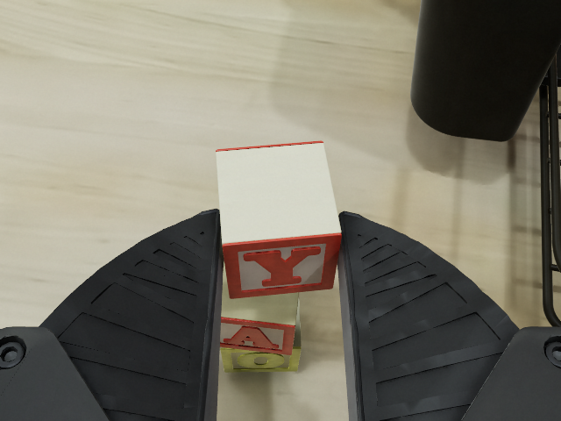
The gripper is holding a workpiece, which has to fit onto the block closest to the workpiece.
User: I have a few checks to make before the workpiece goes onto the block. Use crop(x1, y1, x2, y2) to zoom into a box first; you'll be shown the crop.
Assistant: crop(150, 160, 370, 380)
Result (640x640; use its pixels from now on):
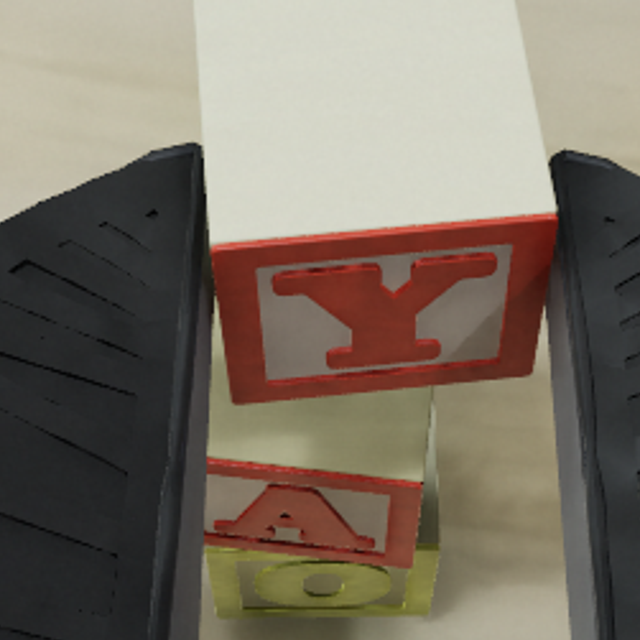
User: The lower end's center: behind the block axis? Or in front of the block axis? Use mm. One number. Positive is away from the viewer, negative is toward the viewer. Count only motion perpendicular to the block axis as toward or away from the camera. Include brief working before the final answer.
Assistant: Lower end at (366, 257), block at (308, 347)
Gap along the axis ≈ 26.0 mm
Pushed straight on, it lands at (361, 361)
Its miss has a component of 13.7 px toward the viewer
Scale that way ≈ 8.14 px/mm
Offset = 13.7 / 8.14 = 1.7 mm
=> -1.7
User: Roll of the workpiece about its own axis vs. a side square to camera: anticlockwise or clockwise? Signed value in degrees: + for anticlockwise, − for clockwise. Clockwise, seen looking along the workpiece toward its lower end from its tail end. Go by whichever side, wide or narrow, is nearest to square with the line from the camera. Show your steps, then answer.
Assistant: Across its lower end, its midline runs from (221, 271) to (509, 244)
Square to the camera, that would run from (221, 257) to (510, 257)
So it's rolled about 6° anticlockwise
=> 6
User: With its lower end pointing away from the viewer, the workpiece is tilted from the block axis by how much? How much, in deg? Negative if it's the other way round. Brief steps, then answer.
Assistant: Lower end at (366, 257)
20 mm back along its center line: (366, 146)
If it were straight, that would be at (370, 157)
The difference has a component of 11.8 px away from the viewer
At about 9.47 px/mm, that's 11.8 / 9.47 = 1.2 mm
Its tail end leans asin(1.2 / 20) = 3° that way, so its lower end points toward the viewer
=> -3
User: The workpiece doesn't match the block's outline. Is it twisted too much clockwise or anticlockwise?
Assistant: anticlockwise
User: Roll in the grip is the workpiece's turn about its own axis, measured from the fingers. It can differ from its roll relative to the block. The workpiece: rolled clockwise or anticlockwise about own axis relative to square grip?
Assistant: Anticlockwise
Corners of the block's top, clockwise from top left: (201, 216), (450, 243), (424, 490), (156, 458)
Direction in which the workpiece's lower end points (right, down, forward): [-0.01, 0.56, 0.83]
